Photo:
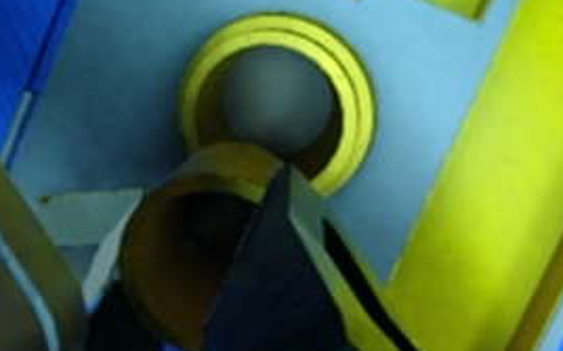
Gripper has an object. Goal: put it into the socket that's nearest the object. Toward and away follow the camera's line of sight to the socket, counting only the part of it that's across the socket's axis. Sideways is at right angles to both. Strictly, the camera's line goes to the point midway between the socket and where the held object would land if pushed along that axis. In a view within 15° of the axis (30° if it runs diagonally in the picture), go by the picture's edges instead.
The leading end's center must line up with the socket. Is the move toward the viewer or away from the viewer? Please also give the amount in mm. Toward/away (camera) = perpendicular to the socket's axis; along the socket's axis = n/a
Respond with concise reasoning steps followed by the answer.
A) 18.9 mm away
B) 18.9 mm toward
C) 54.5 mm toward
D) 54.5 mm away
Leading end at (236, 204), socket at (268, 118)
Gap along the axis ≈ 19.5 mm
Pushed straight in, it lands at (247, 179)
Its miss has a component of 64.4 px away from the viewer
Scale that way ≈ 3.4 px/mm
Offset = 64.4 / 3.4 = 18.9 mm
Final answer: B
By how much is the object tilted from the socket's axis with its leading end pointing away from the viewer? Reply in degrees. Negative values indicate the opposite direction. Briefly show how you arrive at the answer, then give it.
If it were straight, the object would be seen about 23° from end-on
It's seen about 28° from end-on
Its rear end leans 28 - 23 = 5° away from the viewer, so its leading end points toward the viewer
Final answer: -5
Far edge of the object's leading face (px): (213, 260)
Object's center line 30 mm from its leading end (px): (215, 269)
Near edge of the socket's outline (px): (297, 48)
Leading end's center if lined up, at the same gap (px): (260, 136)
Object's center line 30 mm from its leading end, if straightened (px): (215, 257)
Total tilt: 5°
